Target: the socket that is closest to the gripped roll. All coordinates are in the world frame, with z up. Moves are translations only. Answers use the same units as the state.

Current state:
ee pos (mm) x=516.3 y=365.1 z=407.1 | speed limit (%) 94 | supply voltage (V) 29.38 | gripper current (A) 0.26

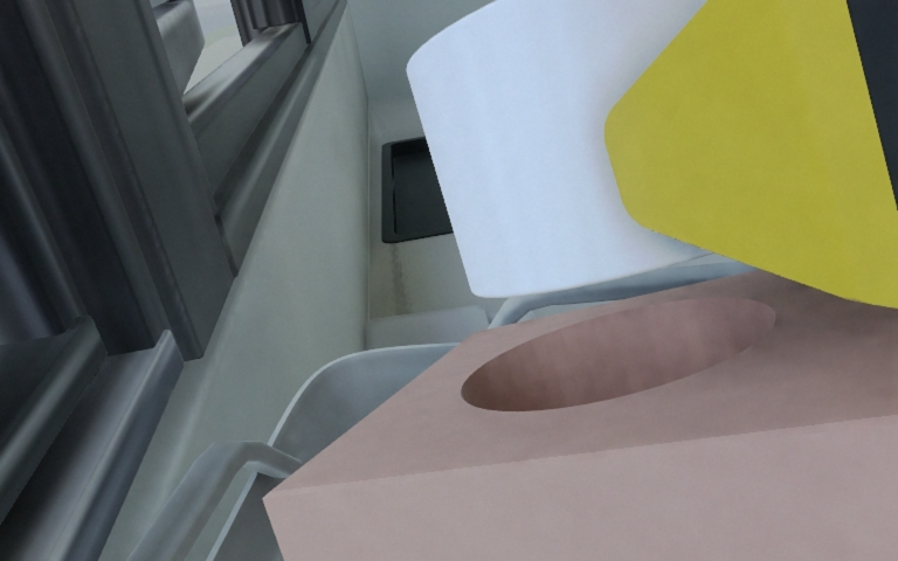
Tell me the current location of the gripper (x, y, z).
x=516.3 y=365.1 z=407.1
